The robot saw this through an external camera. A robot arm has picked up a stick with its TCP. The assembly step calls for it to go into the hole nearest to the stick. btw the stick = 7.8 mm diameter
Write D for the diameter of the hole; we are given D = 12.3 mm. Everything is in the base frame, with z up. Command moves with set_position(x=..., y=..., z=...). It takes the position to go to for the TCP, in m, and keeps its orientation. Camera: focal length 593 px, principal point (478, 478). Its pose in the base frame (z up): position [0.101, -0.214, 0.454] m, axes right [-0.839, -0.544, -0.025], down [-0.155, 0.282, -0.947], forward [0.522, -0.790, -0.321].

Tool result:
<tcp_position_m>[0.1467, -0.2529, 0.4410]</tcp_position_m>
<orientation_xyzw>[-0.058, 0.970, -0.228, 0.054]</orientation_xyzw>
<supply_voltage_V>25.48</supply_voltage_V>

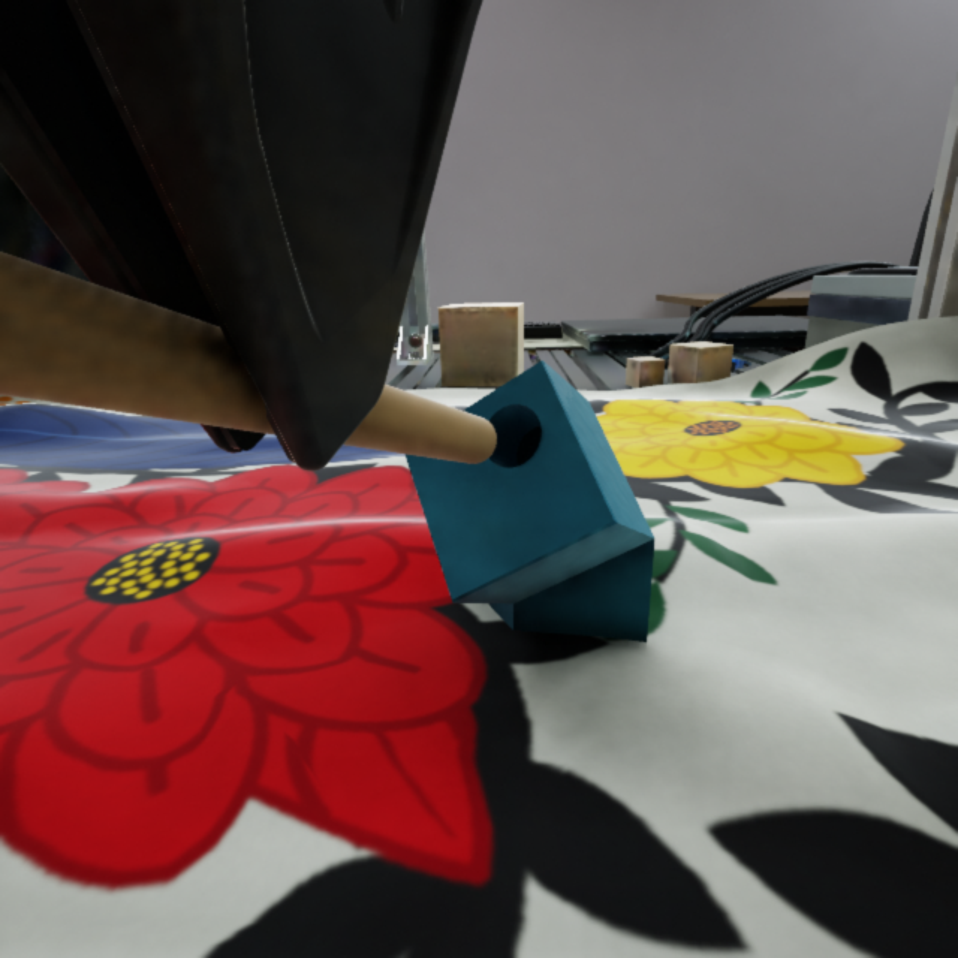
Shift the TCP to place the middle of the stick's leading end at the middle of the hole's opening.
set_position(x=0.1489, y=-0.2684, z=0.4379)
